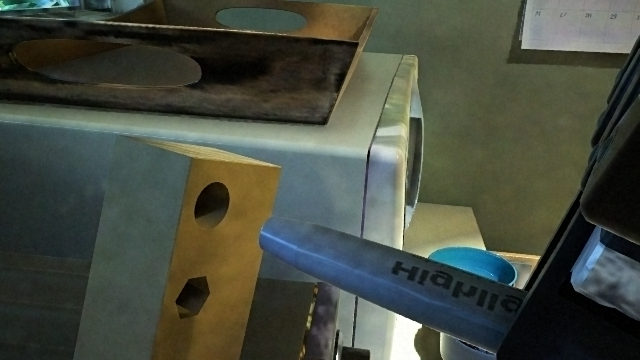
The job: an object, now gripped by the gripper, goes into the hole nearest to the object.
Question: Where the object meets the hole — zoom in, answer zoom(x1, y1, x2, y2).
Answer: zoom(140, 10, 490, 360)
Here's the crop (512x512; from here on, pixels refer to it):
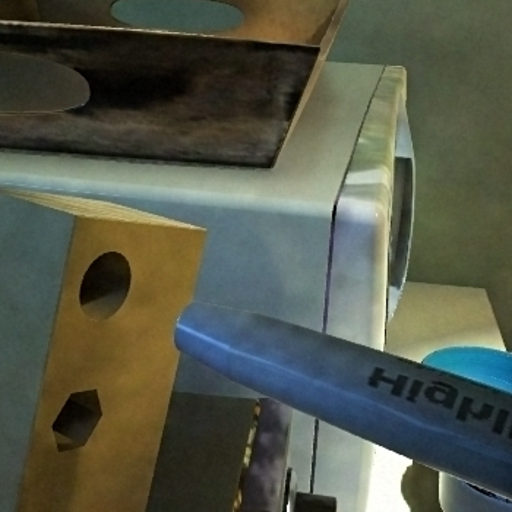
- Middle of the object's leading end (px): (188, 326)
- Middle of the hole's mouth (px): (106, 286)
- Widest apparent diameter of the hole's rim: 72 px
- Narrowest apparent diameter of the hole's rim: 47 px
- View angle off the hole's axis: 49.5°
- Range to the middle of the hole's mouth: 14.7 cm
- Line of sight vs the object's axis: 60.0°
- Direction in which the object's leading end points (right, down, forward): [-0.86, -0.26, 0.45]
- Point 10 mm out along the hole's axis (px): (145, 300)

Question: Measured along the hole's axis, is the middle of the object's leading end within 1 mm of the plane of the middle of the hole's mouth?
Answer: No
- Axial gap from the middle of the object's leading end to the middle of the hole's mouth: 22 mm
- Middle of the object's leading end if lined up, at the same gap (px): (195, 318)
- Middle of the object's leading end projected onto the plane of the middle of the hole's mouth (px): (99, 293)

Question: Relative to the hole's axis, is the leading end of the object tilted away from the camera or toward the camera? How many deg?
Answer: Toward, 3.7°

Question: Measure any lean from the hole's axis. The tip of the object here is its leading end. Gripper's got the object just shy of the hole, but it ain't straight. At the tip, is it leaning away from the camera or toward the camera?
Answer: Toward

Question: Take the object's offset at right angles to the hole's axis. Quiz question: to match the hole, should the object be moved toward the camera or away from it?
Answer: Away from it
